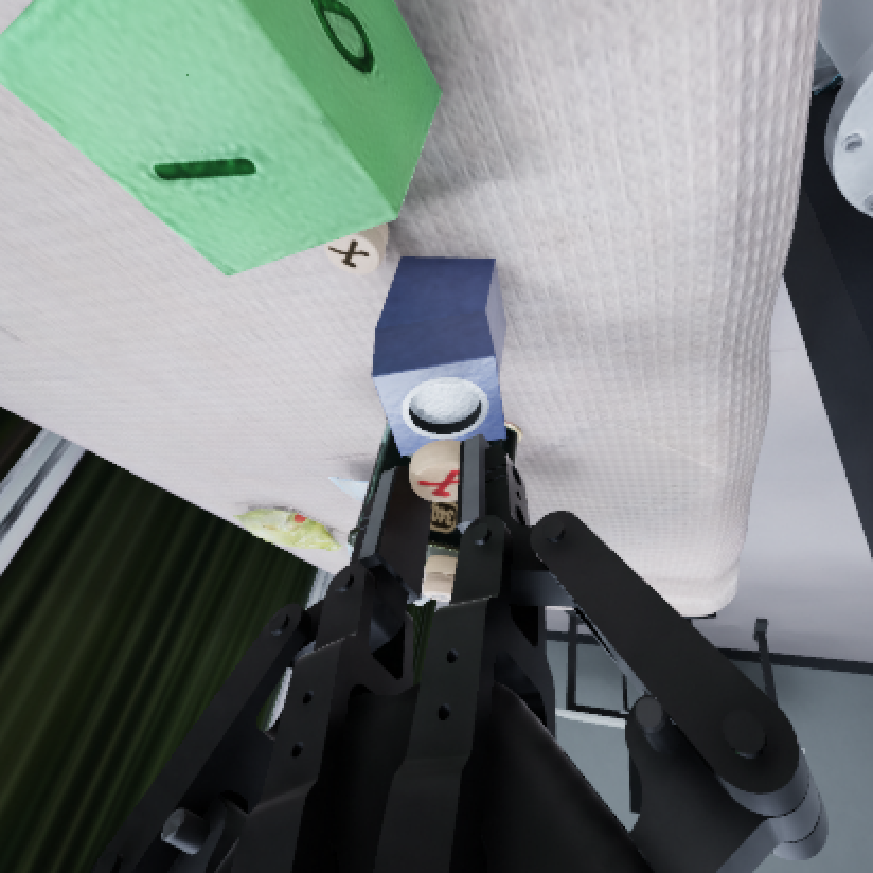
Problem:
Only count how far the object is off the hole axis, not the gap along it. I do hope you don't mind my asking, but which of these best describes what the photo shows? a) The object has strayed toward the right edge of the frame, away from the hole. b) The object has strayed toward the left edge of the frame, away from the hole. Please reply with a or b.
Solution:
b
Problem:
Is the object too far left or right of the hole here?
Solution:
left
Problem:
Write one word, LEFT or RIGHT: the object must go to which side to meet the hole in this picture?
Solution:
RIGHT
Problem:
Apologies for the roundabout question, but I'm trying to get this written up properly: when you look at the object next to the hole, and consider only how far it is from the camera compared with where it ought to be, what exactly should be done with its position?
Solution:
Move it farther from the camera
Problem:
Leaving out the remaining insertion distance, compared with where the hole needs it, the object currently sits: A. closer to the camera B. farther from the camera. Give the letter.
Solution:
A
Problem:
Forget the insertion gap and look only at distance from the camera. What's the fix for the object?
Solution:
Move it away from the camera.
